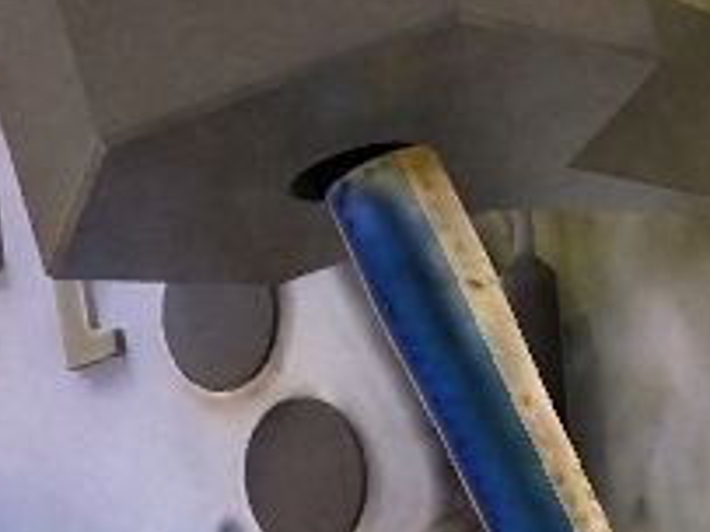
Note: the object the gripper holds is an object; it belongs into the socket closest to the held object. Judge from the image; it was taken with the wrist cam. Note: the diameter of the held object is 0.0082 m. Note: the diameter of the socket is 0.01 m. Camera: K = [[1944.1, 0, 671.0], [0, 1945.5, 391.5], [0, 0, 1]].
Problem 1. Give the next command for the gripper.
Swing the object's back end 6.8 deg left and 3.0 deg toward the camera, pivoting on its leading end. Move the object 1 mm left and 7 mm away from the camera. Then guide it straight in.

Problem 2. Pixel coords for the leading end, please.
[379, 174]

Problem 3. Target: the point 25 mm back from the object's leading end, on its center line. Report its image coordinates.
[536, 506]

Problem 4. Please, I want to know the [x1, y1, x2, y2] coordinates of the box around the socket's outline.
[288, 141, 423, 201]

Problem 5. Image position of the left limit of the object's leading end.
[325, 198]

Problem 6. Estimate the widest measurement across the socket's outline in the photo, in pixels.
140 px

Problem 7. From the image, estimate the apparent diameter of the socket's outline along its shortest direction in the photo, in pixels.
45 px

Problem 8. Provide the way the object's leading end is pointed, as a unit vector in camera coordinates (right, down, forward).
[-0.43, -0.89, 0.10]

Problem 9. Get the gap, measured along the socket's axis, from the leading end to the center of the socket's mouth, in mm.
3 mm

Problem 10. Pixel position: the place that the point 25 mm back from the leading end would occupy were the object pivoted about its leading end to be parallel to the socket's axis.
[494, 521]

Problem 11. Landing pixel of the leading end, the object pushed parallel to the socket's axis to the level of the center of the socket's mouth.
[366, 133]

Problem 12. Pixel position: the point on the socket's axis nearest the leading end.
[369, 211]

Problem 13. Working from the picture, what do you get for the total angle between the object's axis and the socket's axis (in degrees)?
7.4 deg
